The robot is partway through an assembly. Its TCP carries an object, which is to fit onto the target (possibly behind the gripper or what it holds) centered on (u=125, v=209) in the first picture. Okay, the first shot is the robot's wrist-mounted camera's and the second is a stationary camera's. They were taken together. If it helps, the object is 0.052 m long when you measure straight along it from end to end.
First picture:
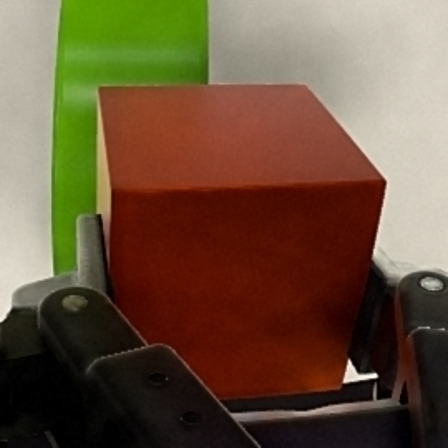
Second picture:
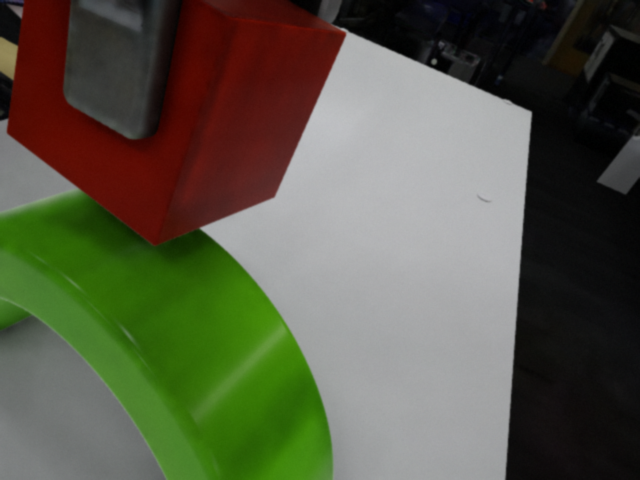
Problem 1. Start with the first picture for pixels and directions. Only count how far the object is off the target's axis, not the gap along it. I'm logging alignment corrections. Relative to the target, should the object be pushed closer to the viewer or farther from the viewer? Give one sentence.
It should be pushed farther from the viewer.
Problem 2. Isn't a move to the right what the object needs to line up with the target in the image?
No
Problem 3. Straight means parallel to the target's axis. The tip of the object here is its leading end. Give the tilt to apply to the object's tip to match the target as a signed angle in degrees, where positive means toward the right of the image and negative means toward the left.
+6.5°
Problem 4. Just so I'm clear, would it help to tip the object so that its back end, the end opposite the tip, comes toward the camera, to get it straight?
Yes
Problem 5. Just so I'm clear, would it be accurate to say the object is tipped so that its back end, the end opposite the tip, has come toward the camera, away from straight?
No
